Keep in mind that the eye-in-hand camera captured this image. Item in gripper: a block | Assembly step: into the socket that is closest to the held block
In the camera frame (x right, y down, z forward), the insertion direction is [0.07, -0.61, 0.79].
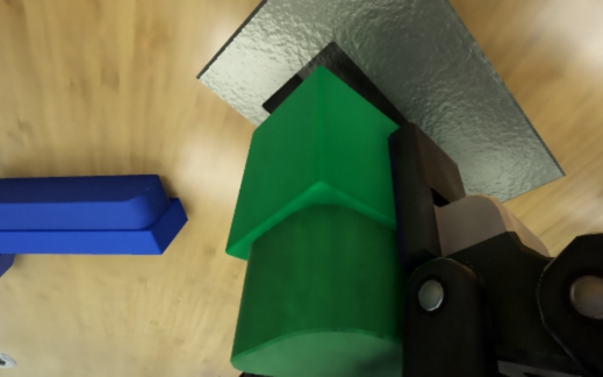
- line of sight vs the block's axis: 46°
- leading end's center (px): (362, 154)

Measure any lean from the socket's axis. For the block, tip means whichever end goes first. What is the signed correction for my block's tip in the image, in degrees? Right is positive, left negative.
7°
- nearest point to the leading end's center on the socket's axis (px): (363, 154)
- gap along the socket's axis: 6.8 mm
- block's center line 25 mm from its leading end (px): (371, 221)
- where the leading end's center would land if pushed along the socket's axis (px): (363, 141)

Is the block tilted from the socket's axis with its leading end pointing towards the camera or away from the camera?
towards

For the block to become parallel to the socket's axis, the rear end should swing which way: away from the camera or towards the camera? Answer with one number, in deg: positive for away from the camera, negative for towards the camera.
-6

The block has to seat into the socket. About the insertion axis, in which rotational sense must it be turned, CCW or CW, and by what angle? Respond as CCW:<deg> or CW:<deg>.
CW:4

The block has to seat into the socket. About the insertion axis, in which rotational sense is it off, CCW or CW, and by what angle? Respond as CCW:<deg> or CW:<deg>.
CCW:4
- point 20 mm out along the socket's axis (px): (362, 183)
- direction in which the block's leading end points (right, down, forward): [-0.05, -0.69, 0.72]
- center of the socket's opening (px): (363, 141)
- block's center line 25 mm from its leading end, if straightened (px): (360, 214)
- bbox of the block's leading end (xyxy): [251, 63, 456, 211]
